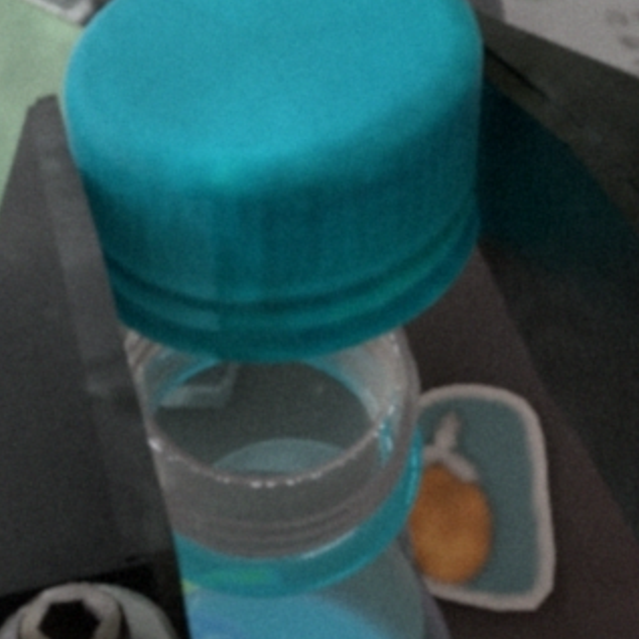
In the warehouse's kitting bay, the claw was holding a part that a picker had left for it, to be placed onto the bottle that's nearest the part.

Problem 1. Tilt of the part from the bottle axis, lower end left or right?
right

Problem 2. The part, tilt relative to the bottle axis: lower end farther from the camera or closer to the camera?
closer

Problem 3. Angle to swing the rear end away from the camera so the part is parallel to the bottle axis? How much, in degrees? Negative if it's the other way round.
-11

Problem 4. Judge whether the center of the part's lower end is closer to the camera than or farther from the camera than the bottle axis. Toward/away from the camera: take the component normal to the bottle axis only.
farther

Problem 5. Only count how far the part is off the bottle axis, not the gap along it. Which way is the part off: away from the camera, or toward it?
away
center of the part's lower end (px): [270, 221]
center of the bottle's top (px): [262, 367]
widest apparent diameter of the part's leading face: 404 px
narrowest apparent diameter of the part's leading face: 266 px
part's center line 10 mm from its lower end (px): [266, 122]
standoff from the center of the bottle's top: 8 mm
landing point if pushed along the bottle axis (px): [268, 277]
